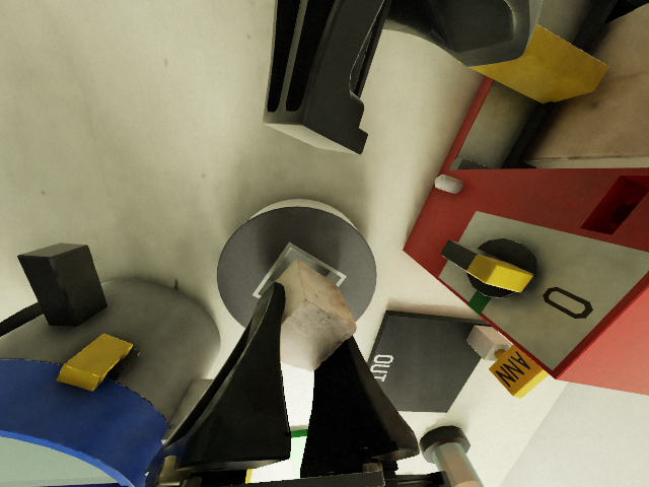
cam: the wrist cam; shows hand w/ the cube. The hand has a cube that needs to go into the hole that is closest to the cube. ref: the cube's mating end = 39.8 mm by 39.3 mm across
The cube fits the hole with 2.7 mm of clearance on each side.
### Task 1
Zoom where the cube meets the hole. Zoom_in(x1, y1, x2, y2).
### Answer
zoom_in(220, 230, 360, 370)
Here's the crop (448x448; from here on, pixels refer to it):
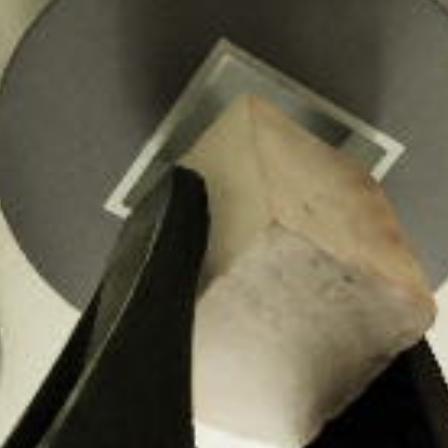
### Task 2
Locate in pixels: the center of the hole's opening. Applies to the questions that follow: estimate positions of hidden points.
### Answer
(254, 177)
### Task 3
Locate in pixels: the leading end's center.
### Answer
(253, 197)
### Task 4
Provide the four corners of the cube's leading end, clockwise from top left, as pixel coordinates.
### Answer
(243, 85), (375, 174), (262, 291), (122, 221)
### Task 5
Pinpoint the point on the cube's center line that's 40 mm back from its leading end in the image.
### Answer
(282, 352)
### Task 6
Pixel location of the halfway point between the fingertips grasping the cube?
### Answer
(264, 234)
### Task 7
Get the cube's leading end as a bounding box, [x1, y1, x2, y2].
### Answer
[122, 85, 375, 291]
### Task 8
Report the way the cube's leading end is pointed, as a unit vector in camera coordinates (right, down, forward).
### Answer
[-0.23, -0.40, 0.89]
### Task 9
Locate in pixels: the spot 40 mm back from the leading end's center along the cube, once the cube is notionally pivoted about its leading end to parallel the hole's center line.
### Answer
(242, 345)
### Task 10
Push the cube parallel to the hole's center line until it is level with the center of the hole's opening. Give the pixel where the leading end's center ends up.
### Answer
(255, 177)
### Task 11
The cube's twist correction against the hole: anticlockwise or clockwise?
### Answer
The twist correction is anticlockwise.
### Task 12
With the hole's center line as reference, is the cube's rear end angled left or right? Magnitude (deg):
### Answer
Right, 9°
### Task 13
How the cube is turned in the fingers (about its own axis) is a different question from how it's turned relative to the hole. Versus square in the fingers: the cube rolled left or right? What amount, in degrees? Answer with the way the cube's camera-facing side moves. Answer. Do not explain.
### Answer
Right, 6°
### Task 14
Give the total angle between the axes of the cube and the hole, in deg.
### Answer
10°
